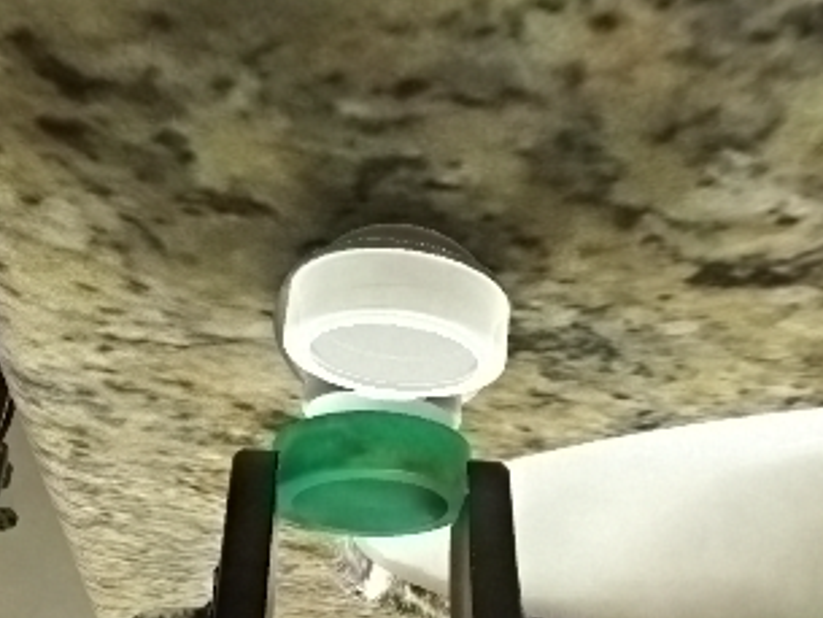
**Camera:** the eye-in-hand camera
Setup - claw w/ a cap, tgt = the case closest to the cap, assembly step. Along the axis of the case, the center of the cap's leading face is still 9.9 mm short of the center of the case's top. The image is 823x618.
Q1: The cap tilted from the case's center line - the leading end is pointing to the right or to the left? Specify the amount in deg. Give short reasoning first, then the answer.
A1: Leading end at [372, 451]
10 mm back along its center line: [370, 512]
If it were straight, that would be at [365, 514]
The difference has a component of 4.8 px to the right
At about 6.64 px/mm, that's 4.8 / 6.64 = 0.7 mm
Its rear end leans asin(0.7 / 10) = 4° that way, so its leading end points to the left
Answer: left, 4 degrees
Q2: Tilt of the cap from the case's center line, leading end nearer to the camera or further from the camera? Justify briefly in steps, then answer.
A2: If it were straight, the cap would be seen about 73° from end-on
It's seen about 67° from end-on
Its rear end leans 73 - 67 = 6° nearer to the camera, so its leading end points further from the camera
Answer: further
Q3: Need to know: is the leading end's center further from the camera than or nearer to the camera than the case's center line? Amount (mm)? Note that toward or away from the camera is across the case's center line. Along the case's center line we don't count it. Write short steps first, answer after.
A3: Leading end at [372, 451], case at [380, 417]
Gap along the axis ≈ 9.9 mm
Pushed straight on, it lands at [378, 391]
Its miss has a component of 25.5 px nearer to the camera
Scale that way ≈ 2.06 px/mm
Offset = 25.5 / 2.06 = 12.4 mm
Answer: nearer, 12.4 mm
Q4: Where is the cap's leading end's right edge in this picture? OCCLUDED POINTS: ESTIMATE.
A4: [471, 455]
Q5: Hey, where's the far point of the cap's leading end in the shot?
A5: [369, 487]
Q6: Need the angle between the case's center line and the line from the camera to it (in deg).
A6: 71 degrees
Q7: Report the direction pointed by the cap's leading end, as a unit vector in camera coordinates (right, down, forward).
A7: [0.00, -0.91, 0.40]
